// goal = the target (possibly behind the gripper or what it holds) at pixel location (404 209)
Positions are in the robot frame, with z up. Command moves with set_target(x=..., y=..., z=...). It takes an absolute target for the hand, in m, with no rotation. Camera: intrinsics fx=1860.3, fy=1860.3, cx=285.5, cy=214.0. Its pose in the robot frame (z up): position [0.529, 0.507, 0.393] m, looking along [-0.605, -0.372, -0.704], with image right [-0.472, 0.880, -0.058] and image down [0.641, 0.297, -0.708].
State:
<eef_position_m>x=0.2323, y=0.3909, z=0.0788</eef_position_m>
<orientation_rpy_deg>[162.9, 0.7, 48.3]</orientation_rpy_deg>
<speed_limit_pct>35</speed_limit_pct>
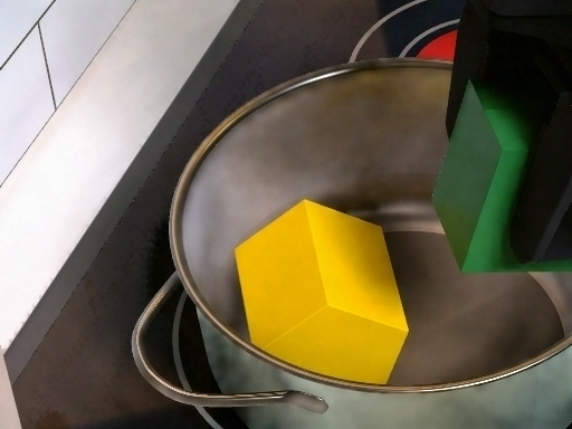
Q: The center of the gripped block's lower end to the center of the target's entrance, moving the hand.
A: set_target(x=0.2252, y=0.3566, z=0.0671)

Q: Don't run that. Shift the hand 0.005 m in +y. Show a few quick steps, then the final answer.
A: Now at x=0.2323, y=0.3909, z=0.0788
Move by x=0.0000, y=0.0050, z=0.0000
x: 0.2323 + 0.0000 = 0.2323
y: 0.3909 + 0.0050 = 0.3959
z: 0.0788 + 0.0000 = 0.0788
=> set_target(x=0.2323, y=0.3959, z=0.0788)

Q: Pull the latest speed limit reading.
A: 35%
